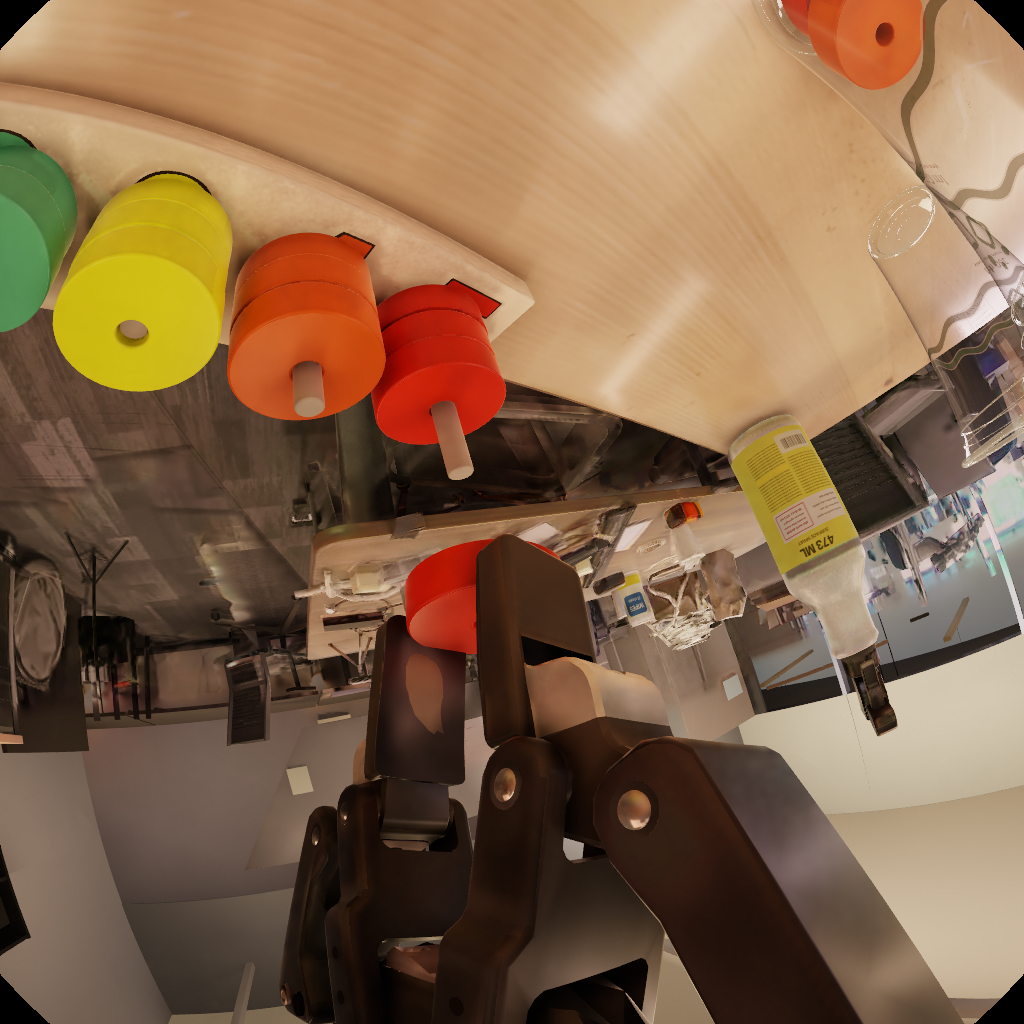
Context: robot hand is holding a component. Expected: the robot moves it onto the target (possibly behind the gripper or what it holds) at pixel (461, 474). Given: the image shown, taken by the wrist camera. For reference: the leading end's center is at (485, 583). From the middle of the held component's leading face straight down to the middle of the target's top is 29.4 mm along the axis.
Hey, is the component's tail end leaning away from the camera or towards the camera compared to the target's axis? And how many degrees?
Towards, 16 deg
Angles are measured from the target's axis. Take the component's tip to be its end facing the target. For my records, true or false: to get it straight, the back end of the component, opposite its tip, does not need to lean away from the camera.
False
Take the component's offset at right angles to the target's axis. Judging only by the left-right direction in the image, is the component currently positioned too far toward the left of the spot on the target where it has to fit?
Yes
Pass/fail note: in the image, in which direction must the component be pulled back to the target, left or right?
Right
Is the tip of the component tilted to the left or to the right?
The tip is tilted to the right.
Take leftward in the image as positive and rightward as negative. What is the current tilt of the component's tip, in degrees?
-7°
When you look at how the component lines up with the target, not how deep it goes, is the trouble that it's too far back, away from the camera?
No
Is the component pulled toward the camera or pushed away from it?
pulled
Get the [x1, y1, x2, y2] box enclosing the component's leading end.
[405, 537, 563, 618]
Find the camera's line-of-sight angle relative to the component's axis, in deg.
61 deg
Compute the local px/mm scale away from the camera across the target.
1.7
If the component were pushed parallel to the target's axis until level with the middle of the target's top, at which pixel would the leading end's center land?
(453, 472)
